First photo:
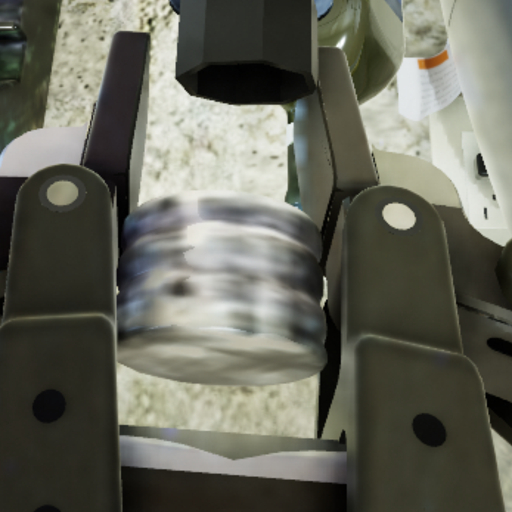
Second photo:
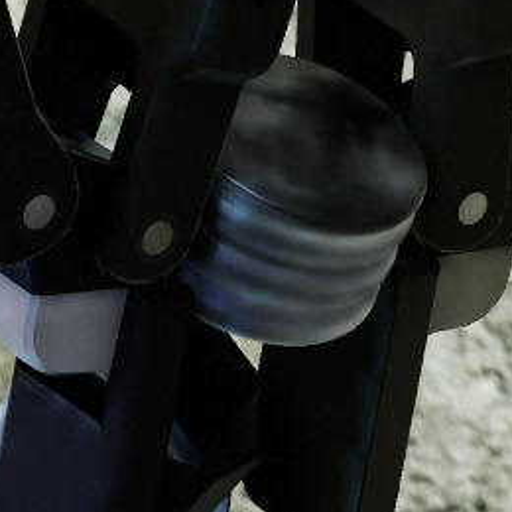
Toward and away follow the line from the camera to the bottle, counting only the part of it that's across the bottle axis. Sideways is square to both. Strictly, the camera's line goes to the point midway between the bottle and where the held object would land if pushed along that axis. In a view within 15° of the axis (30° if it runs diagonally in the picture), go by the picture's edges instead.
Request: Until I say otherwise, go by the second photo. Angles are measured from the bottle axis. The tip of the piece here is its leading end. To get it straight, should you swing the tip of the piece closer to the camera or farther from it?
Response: farther
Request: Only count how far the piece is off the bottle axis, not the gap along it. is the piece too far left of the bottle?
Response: yes
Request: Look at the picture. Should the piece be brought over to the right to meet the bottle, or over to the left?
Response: right
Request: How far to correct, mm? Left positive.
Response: -4 mm
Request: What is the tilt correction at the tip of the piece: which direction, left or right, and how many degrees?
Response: Left, 13.8°
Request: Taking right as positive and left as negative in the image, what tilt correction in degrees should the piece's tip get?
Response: -13.8°
